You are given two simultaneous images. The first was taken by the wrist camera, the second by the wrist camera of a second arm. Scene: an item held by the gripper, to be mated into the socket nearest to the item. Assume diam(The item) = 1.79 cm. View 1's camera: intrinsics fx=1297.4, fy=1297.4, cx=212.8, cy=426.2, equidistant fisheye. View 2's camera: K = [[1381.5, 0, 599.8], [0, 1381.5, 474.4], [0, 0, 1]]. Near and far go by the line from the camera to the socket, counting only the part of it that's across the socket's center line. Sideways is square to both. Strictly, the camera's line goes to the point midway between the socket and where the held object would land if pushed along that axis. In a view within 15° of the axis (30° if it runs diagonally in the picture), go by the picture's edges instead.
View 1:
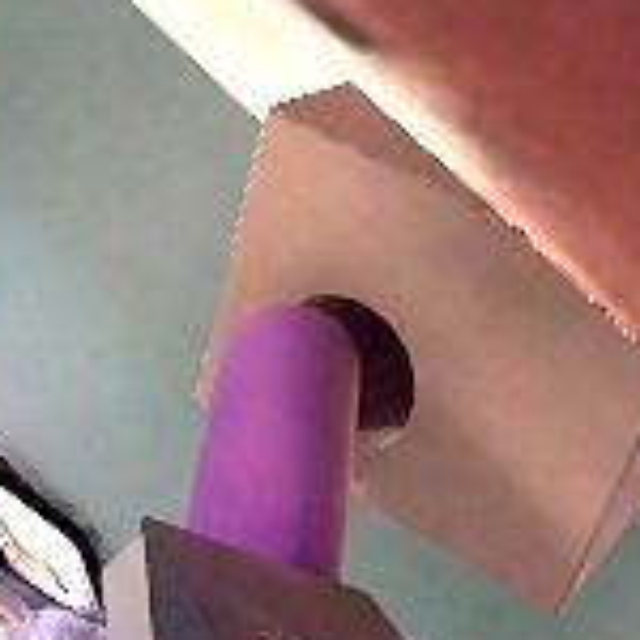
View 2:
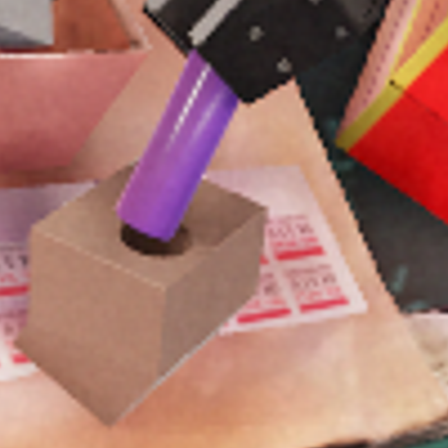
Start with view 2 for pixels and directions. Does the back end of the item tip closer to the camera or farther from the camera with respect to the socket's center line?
farther
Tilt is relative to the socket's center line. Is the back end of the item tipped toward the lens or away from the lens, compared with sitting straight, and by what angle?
Away from the lens, 22°
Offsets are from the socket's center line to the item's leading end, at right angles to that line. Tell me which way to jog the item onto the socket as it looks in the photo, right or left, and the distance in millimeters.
Right, 4 millimeters
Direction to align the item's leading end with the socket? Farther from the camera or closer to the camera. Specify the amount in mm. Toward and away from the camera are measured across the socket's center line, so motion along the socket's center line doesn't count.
farther, 3 mm
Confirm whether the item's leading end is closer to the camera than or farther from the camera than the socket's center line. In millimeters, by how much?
closer, 3 mm
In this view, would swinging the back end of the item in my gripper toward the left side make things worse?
No
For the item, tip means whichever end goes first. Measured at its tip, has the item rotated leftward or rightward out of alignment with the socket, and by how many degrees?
Leftward, 20°
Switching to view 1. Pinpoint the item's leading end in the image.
x=291, y=358
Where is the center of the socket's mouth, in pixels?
x=340, y=374
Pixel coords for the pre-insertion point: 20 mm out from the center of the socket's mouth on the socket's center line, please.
x=257, y=430
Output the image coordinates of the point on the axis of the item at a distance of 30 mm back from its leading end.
x=265, y=520
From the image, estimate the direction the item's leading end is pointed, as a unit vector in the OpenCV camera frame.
[0.14, -0.64, 0.76]
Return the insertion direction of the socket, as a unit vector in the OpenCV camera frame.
[0.57, -0.36, 0.74]
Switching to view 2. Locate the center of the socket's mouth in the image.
x=157, y=236
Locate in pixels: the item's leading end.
x=143, y=226
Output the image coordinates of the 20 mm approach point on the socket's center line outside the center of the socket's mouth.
x=161, y=180
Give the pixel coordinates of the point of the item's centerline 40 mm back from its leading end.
x=201, y=107
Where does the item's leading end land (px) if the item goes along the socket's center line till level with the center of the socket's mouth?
x=142, y=241
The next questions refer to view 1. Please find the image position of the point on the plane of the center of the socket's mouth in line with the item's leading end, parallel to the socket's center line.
x=312, y=345
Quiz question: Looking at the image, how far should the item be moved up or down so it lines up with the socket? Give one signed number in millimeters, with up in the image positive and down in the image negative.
-5 mm
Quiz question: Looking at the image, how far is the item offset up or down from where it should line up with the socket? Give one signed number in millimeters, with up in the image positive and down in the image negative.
+5 mm
